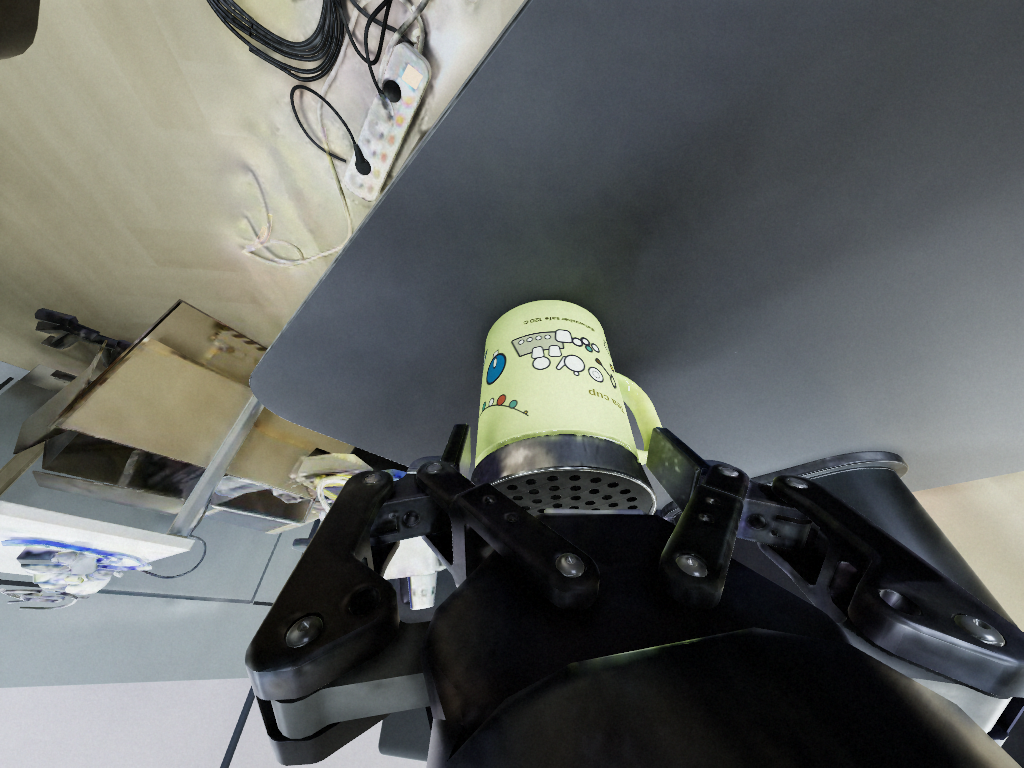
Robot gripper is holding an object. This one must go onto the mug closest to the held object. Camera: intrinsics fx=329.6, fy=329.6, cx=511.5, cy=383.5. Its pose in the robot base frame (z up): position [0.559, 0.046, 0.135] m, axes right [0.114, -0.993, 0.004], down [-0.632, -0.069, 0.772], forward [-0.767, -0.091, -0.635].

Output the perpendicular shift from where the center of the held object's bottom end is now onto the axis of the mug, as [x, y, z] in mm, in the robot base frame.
[-3.6, -1.8, 0.0]
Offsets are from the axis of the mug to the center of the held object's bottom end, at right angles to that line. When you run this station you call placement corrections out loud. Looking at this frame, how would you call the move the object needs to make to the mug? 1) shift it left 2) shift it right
2
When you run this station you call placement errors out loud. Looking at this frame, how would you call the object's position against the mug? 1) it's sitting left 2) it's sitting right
1
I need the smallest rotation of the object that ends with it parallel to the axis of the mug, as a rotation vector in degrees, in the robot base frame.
[0, -5, 0]
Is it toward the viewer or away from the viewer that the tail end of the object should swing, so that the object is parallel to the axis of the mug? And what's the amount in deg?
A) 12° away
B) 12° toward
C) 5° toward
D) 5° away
D
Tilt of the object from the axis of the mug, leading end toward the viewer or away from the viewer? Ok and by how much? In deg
away, 5°
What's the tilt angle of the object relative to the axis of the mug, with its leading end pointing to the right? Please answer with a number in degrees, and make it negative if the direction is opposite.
-1
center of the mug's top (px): (556, 472)
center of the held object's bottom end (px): (555, 481)
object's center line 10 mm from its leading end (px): (557, 500)
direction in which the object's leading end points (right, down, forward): [-0.01, -0.72, 0.70]
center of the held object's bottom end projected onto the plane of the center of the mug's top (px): (554, 469)
